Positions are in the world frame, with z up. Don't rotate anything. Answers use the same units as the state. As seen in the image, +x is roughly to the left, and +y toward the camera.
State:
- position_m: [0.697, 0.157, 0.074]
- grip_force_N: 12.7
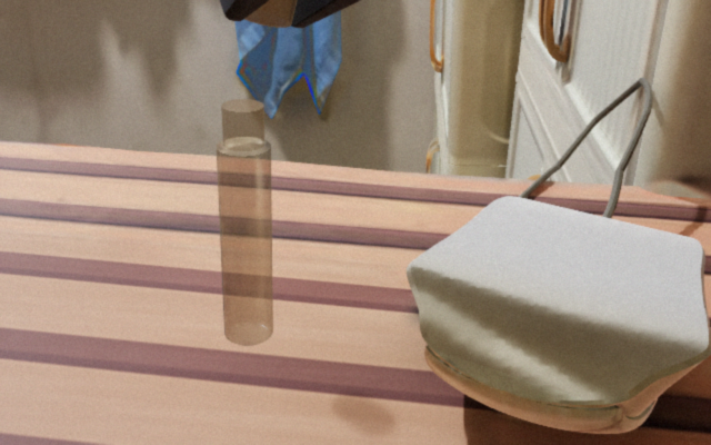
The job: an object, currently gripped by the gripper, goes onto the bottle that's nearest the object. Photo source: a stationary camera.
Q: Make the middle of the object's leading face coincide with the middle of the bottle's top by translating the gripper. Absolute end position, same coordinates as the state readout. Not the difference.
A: [0.703, 0.150, 0.050]
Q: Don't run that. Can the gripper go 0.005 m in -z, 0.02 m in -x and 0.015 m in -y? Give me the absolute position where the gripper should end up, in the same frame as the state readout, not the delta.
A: [0.677, 0.142, 0.069]
